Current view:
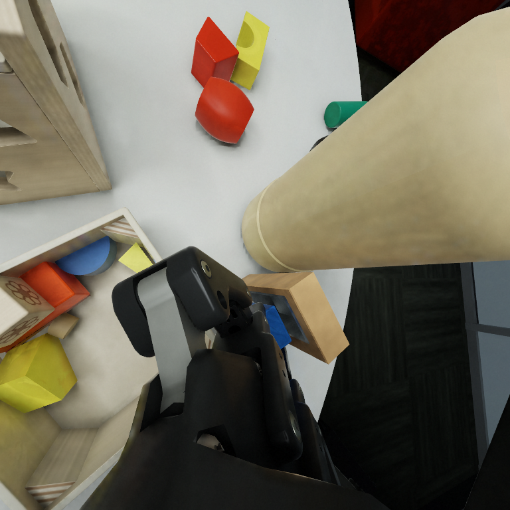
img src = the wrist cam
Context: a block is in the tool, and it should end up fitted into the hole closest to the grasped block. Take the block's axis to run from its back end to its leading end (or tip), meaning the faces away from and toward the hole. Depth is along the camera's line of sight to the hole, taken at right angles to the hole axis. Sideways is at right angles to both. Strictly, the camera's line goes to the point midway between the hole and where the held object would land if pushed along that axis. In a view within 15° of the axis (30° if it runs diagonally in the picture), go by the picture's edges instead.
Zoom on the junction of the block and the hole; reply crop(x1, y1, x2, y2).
crop(220, 280, 320, 380)
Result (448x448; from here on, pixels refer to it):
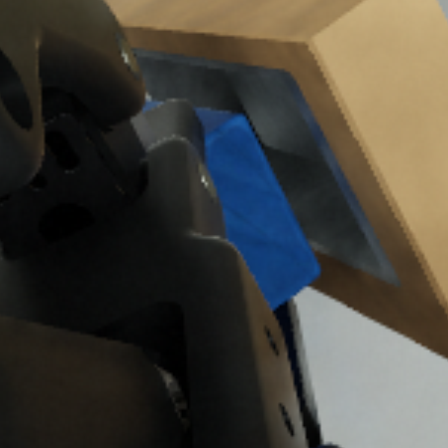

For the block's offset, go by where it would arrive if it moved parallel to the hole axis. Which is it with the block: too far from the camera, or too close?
Too far from the camera, 9.6 mm.

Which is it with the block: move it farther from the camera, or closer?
Move it closer to the camera, 9.6 mm.

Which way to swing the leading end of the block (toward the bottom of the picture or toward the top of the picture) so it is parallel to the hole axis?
up

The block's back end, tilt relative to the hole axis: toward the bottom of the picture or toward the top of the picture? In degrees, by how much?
up, 2 degrees

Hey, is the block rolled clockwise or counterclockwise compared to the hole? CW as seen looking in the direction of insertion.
counterclockwise

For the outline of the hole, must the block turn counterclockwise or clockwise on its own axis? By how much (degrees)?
clockwise, 2 degrees

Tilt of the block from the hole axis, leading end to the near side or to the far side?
far side

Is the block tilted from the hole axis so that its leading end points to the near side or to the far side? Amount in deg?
far side, 2 degrees
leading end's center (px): [203, 169]
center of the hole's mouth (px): [235, 145]
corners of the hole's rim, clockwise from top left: [126, 53], [284, 80], [384, 273], [200, 191]
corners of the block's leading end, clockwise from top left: [111, 91], [246, 110], [326, 274], [172, 212]
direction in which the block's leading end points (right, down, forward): [0.81, -0.43, 0.41]
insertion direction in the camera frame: [0.80, -0.46, 0.38]
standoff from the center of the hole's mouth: 4.5 mm
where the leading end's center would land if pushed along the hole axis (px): [222, 155]
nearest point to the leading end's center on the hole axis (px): [215, 160]
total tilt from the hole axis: 3 degrees
